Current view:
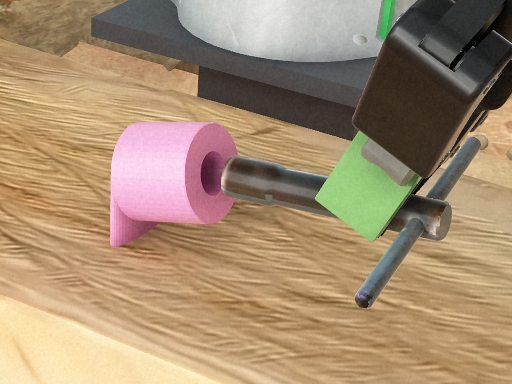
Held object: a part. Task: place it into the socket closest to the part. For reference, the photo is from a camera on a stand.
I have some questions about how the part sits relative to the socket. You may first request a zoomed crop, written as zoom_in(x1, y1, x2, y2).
zoom_in(180, 80, 370, 270)
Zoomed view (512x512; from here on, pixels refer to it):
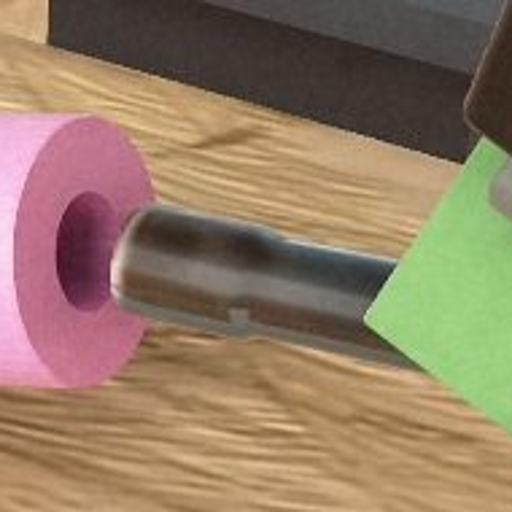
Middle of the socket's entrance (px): (89, 251)
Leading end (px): (136, 257)
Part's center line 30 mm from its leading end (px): (351, 304)
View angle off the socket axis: 57°
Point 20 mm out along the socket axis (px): (223, 255)
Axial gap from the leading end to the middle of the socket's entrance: 8.3 mm
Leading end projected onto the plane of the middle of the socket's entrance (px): (81, 256)
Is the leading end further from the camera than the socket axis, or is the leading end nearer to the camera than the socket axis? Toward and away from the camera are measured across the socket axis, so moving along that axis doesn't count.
Nearer
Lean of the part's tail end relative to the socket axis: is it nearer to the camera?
No
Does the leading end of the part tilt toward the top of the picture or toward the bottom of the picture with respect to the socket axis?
Up
